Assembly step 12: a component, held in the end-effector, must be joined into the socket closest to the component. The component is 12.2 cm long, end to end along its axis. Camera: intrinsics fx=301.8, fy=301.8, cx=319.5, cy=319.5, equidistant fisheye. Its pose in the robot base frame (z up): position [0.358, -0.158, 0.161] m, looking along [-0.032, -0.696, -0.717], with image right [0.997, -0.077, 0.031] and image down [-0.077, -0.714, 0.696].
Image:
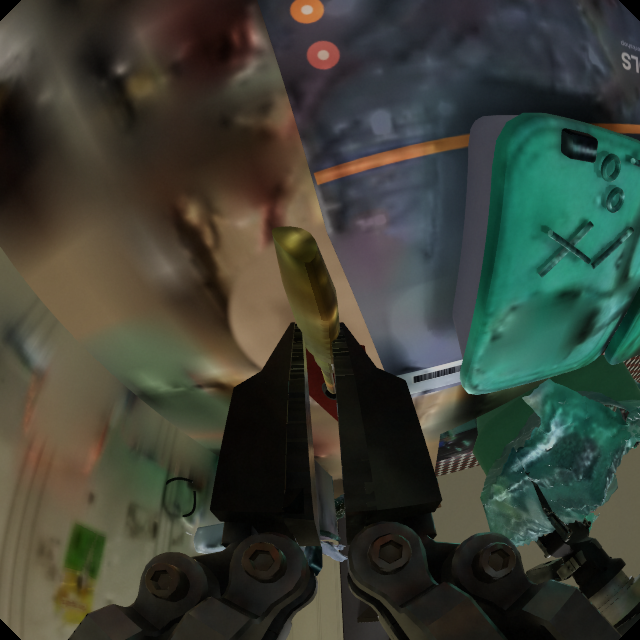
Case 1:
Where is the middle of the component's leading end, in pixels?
(331, 389)
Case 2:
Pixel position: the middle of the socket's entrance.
(330, 390)
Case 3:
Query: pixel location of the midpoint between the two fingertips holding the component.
(317, 322)
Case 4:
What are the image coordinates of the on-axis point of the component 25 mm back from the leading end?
(329, 378)
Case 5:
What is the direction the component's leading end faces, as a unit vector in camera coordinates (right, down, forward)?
[0.08, 0.42, 0.90]
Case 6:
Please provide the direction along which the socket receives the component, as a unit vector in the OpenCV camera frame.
[0.06, 0.33, 0.94]
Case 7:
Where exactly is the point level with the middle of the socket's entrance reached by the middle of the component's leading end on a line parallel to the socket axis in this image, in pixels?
(331, 389)
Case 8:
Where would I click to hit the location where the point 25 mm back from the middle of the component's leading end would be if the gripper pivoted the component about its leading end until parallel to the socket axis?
(330, 383)
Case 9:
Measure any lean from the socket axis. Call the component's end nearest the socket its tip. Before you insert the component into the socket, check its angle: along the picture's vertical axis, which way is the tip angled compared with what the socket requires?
Down
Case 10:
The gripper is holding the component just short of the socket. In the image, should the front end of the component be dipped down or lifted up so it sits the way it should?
up
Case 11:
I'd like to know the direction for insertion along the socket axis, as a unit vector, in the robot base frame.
[0.00, -0.90, -0.45]
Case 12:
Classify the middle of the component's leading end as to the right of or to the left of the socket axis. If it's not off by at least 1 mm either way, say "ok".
ok
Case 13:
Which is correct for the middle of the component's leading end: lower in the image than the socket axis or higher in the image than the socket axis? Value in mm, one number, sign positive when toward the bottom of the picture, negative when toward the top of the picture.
0
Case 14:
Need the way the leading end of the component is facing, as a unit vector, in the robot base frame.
[0.02, -0.93, -0.35]
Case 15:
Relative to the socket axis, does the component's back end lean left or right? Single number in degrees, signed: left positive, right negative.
1
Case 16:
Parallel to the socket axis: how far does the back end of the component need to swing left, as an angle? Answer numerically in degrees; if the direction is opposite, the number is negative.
-1
